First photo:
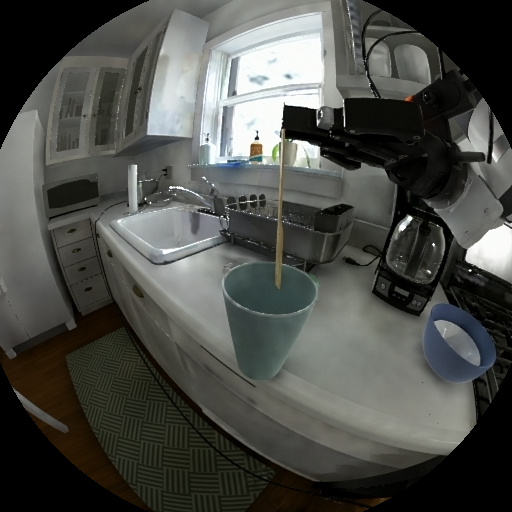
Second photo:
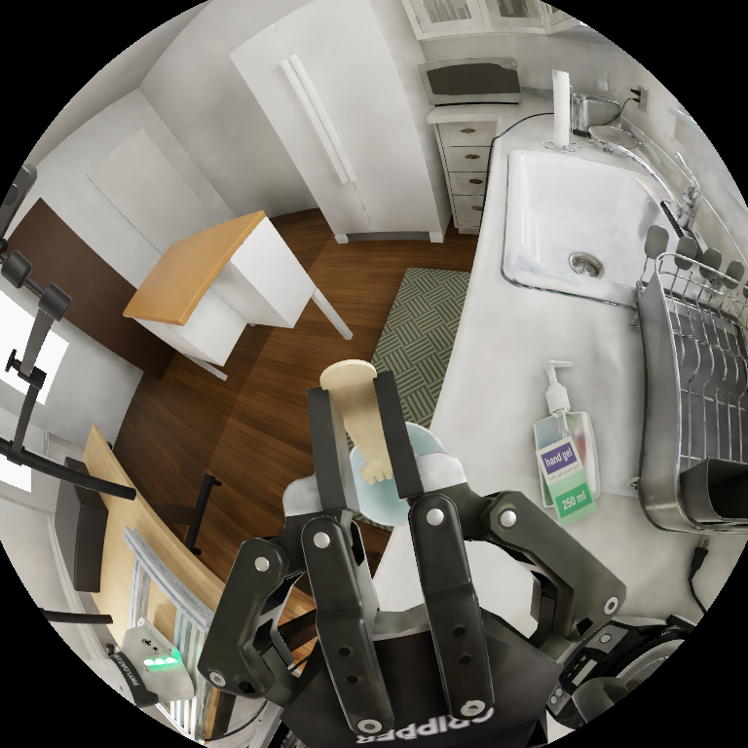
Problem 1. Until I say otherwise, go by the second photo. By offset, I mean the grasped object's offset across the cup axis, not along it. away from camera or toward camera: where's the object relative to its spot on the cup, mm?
away from camera, 3 mm
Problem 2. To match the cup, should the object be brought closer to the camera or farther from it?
Closer
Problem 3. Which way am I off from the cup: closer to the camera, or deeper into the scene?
Deeper into the scene.
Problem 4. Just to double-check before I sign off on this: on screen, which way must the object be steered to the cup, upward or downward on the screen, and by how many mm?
Upward, 8 mm
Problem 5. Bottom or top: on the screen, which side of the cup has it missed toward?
bottom
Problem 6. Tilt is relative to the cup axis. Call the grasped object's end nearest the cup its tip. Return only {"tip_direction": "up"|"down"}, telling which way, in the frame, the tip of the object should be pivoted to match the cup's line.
{"tip_direction": "up"}
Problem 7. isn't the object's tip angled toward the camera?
no
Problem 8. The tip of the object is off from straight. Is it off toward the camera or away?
away
